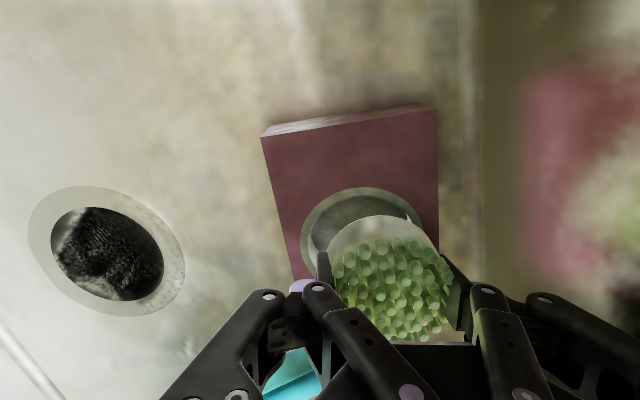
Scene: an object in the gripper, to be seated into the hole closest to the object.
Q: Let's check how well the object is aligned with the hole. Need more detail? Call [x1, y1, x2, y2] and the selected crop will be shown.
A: [260, 110, 510, 360]
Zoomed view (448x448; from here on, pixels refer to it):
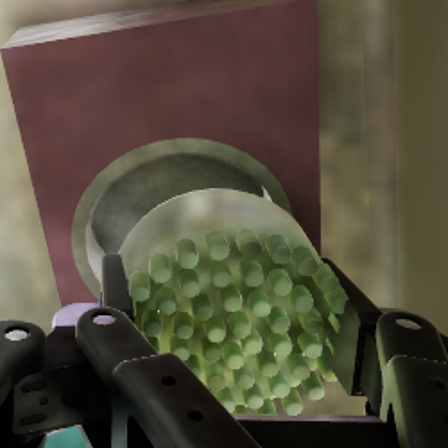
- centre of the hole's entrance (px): [181, 241]
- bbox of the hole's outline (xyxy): [85, 152, 278, 319]
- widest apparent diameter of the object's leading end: 186 px
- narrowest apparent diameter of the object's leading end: 153 px
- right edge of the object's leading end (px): [303, 250]
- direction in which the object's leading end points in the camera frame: [0.00, -0.40, 0.92]
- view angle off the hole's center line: 32°
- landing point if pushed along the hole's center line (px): [206, 255]
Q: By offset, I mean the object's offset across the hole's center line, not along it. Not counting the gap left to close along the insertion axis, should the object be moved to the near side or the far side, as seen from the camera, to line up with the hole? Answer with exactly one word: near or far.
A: near
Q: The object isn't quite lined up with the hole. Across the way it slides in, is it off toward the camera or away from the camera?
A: away
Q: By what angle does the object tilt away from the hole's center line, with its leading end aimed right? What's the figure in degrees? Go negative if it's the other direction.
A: -1
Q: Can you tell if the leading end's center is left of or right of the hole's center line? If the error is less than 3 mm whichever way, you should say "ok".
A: right
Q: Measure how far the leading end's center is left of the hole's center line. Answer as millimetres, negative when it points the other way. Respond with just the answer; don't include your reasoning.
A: -6.9
